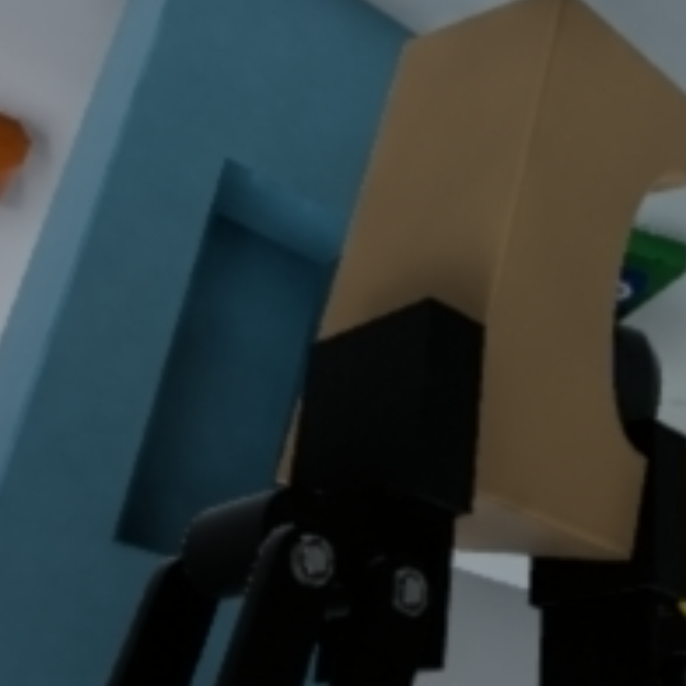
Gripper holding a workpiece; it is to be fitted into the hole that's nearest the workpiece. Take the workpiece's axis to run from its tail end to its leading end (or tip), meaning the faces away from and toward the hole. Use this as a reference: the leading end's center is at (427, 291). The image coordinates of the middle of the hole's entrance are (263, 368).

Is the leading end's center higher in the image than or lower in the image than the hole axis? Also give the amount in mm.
Higher, 1.3 mm
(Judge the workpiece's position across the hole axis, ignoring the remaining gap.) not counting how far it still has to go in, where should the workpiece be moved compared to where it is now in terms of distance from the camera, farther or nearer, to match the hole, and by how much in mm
nearer, 2.0 mm
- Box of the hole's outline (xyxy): [111, 156, 379, 597]
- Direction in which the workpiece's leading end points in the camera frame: [-0.73, 0.15, 0.67]
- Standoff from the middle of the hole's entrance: 37.6 mm
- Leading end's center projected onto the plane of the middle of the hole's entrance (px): (271, 356)
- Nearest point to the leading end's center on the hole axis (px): (420, 305)
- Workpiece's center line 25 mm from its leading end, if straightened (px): (563, 235)
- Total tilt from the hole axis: 9 deg
